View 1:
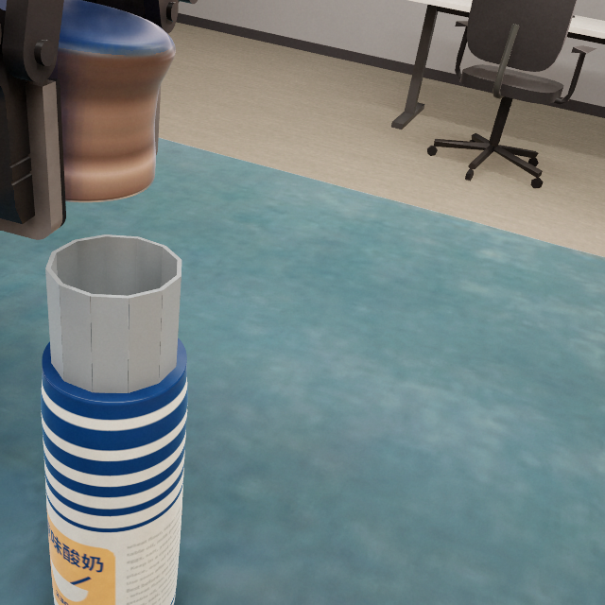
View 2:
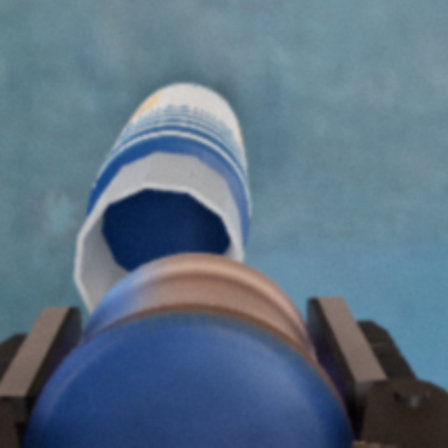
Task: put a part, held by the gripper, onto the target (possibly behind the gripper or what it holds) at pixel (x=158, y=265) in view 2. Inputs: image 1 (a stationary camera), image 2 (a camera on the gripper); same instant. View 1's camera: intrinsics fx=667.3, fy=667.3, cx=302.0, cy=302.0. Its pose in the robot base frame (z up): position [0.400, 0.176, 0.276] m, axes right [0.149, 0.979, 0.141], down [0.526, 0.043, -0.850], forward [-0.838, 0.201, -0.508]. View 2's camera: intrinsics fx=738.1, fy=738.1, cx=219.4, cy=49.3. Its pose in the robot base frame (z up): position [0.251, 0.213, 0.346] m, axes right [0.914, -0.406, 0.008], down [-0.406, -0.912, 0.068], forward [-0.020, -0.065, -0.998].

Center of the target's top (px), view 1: [116, 264]
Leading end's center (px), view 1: [67, 163]
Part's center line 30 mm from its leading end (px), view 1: [72, 50]
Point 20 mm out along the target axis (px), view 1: [116, 203]
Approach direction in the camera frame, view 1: [-0.14, 0.85, 0.51]
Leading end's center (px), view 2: [196, 374]
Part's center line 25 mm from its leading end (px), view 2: [191, 440]
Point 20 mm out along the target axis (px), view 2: [151, 299]
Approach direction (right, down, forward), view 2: [-0.01, -0.07, 1.00]
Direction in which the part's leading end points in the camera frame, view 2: [0.00, 0.02, 1.00]
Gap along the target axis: 33.0 mm
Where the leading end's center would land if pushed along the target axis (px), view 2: [199, 304]
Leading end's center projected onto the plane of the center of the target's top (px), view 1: [71, 269]

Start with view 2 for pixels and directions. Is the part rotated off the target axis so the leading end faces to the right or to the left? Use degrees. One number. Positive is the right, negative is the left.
+1

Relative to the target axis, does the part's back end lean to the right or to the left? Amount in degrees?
Left, 1°

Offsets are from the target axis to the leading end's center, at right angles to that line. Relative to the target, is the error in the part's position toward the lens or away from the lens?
Away from the lens

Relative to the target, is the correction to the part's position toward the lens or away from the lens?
Toward the lens

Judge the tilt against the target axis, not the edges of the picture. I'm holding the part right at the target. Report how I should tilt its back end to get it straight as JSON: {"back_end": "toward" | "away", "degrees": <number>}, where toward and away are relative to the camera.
{"back_end": "away", "degrees": 5}

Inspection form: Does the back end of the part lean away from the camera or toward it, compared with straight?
The back end leans 5° toward the camera.

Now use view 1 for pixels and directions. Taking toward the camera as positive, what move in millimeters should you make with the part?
-3.5 mm

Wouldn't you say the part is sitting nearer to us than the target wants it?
Yes

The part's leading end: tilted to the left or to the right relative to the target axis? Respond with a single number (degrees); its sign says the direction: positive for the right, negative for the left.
-4

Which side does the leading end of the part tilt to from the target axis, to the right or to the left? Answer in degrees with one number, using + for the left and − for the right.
+4

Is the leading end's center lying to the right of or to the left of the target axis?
Left

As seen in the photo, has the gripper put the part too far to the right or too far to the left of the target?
It has put it too far to the left.
